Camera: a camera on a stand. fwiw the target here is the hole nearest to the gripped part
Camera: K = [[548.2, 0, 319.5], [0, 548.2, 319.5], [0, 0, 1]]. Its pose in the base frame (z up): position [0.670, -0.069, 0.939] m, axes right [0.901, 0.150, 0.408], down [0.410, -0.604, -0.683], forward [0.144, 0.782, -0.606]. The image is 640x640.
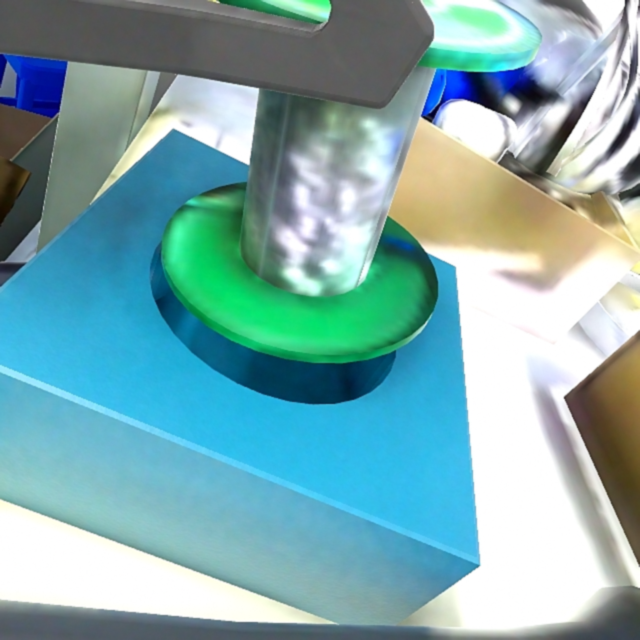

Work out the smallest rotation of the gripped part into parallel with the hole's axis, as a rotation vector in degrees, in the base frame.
[-3, 12, 0]
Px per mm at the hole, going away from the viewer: 1.9

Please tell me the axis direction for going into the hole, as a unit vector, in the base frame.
[0.00, 0.00, -1.00]
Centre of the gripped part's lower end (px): [303, 261]
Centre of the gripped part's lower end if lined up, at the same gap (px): [302, 259]
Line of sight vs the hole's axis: 53 degrees
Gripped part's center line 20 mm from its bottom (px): [316, 202]
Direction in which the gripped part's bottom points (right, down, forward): [-0.20, 0.72, 0.66]

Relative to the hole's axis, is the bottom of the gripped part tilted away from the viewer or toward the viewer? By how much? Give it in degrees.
4 degrees away
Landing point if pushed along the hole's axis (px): [283, 299]

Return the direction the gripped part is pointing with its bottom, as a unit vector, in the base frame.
[0.21, 0.05, -0.98]
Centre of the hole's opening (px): [282, 297]
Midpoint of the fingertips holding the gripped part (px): [415, 25]
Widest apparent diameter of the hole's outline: 263 px
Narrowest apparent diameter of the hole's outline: 162 px
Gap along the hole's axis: 16.0 mm

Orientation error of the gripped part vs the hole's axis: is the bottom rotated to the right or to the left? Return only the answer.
Right

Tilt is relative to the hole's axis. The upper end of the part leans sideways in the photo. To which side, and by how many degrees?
Left, 12°
